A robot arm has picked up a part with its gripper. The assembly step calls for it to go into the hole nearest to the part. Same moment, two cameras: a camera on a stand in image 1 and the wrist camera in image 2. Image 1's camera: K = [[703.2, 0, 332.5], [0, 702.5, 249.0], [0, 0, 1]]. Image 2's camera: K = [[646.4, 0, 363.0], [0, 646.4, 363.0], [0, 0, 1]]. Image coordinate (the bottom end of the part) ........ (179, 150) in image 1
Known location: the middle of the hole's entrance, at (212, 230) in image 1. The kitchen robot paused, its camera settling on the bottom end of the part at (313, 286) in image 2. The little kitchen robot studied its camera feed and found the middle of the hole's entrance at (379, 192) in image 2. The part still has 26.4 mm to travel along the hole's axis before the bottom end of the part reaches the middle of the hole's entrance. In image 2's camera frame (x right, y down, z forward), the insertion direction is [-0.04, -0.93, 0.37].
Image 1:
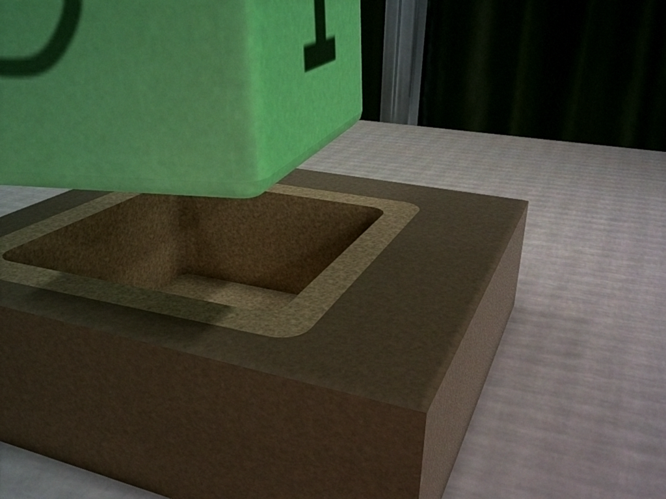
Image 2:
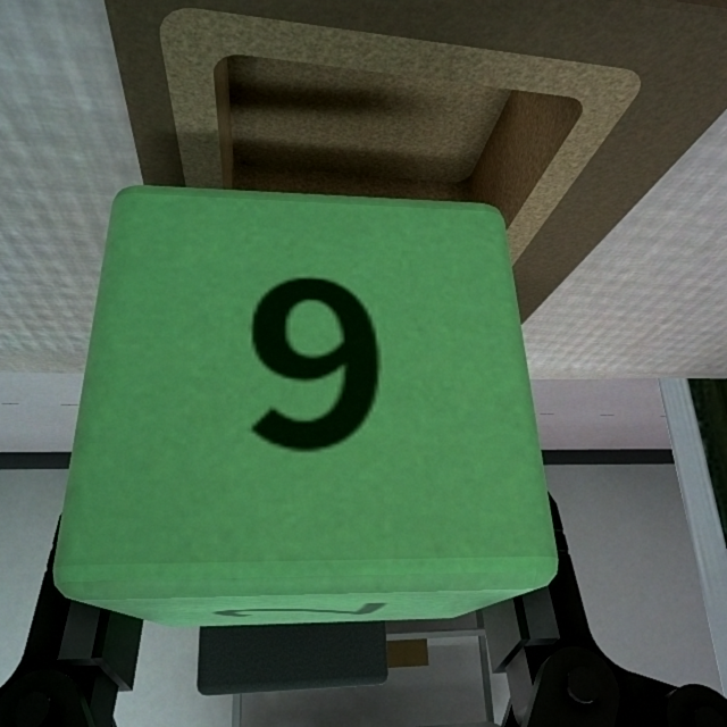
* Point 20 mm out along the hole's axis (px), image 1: (209, 159)
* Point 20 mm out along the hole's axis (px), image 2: (383, 261)
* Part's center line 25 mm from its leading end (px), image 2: (314, 385)
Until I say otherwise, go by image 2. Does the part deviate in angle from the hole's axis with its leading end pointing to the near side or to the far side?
Far side
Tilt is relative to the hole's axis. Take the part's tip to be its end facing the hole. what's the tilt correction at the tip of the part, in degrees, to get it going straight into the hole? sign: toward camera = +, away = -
+4°
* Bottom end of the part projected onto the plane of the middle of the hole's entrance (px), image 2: (312, 192)
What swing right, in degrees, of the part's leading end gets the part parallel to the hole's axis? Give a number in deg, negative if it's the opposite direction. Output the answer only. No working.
0
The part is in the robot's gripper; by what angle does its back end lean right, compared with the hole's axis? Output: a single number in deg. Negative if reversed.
0
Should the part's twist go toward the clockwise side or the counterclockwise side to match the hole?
clockwise
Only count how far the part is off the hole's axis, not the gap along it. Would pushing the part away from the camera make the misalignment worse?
No
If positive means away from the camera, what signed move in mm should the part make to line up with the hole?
+0.8 mm
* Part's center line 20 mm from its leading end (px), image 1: (169, 64)
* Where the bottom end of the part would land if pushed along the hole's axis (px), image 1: (185, 253)
